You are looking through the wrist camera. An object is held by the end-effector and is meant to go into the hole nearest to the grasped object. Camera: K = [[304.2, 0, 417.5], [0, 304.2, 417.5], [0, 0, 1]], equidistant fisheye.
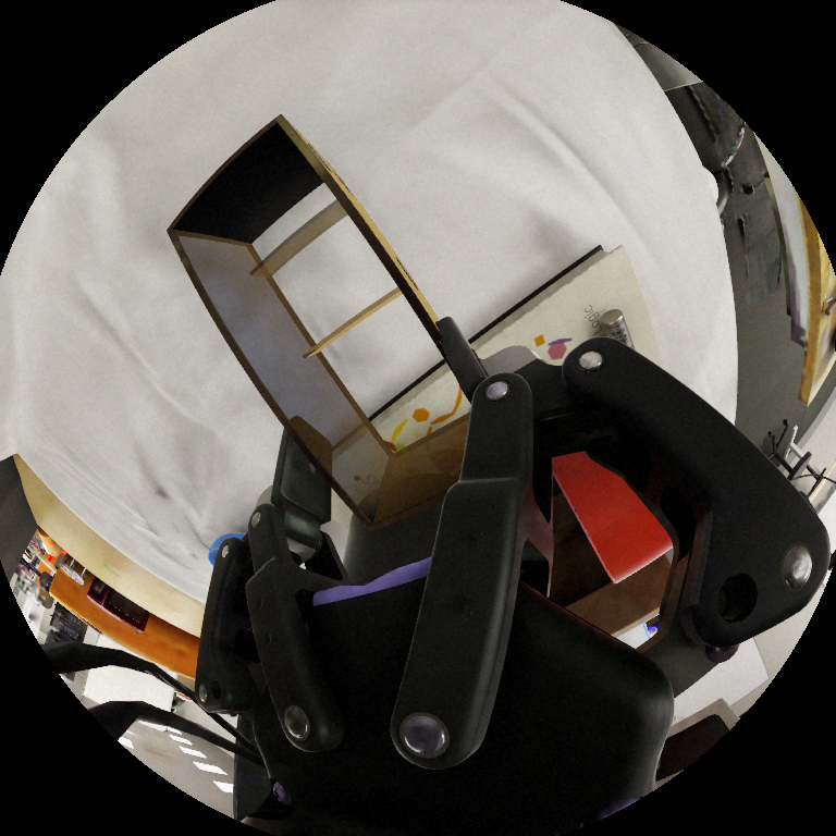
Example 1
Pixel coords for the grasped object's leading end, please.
(438, 462)
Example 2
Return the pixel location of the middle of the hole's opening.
(566, 565)
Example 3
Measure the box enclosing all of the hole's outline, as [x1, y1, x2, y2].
[519, 513, 619, 617]
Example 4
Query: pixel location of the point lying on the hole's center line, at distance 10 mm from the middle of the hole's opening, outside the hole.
(562, 561)
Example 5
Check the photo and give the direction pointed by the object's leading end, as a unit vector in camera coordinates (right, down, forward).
[0.53, 0.80, 0.28]
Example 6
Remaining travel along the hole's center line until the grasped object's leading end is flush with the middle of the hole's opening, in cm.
14.7 cm
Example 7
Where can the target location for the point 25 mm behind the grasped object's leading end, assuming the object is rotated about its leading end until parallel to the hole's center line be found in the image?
(400, 427)
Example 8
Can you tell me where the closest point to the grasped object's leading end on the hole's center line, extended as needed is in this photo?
(459, 463)
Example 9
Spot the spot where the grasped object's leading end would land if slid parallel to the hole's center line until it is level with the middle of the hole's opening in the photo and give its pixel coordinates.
(552, 562)
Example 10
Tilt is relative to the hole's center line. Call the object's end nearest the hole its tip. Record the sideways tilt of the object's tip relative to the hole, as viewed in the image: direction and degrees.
Left, 6°
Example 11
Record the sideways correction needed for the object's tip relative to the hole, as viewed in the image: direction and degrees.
Right, 6°
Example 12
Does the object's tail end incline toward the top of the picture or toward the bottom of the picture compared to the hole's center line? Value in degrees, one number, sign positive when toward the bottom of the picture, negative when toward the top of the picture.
-15
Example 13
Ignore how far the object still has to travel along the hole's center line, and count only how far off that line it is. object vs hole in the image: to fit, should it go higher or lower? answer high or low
low
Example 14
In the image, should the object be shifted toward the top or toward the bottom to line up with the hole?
Toward the bottom
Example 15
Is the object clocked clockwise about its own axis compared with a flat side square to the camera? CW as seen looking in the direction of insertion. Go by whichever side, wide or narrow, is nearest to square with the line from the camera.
Yes
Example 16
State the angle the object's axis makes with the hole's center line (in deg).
16°
